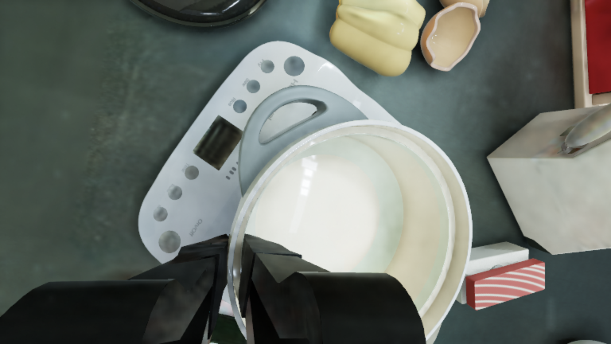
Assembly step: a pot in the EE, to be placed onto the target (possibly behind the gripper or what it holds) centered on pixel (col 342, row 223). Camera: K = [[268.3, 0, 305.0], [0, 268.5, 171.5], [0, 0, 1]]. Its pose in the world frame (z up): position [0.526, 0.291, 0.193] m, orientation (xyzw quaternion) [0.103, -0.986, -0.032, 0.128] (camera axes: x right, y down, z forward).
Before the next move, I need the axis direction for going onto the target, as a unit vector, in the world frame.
[0.00, 0.00, -1.00]

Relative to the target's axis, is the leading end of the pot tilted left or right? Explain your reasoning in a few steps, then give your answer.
Leading end at [320, 219]
50 mm back along its center line: [361, 251]
If it were straight, that would be at [355, 249]
The difference has a component of 6.1 px right
At about 2.12 px/mm, that's 6.1 / 2.12 = 2.9 mm
Its tail end leans asin(2.9 / 50) = 3° that way, so its leading end points left
Answer: Left

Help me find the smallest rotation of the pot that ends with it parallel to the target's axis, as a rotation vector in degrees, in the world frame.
[1, 4, 0]

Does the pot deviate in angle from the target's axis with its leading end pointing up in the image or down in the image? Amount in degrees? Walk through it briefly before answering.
Leading end at [320, 219]
50 mm back along its center line: [361, 251]
If it were straight, that would be at [355, 249]
The difference has a component of 2.9 px down in the image
At about 2.22 px/mm, that's 2.9 / 2.22 = 1.3 mm
Its tail end leans asin(1.3 / 50) = 1° that way, so its leading end points up in the image
Answer: Up, 1°

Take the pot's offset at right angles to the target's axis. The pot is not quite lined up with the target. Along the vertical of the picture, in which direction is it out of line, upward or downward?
Upward

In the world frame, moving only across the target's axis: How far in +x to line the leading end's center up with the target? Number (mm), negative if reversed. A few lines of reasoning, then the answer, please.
Move right ≈ 15.8 mm, along [-0.98, -0.22, 0.00]
Move down in the image ≈ 5.0 mm, along [-0.22, 0.98, 0.00]
x: 15.8 × -0.98 + 5.0 × -0.22 = -16.6 mm
Answer: -16.6

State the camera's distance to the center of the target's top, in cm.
17.8 cm

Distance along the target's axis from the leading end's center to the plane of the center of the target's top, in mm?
4.2 mm

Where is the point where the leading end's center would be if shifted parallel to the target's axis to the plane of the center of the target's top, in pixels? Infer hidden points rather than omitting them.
[318, 217]
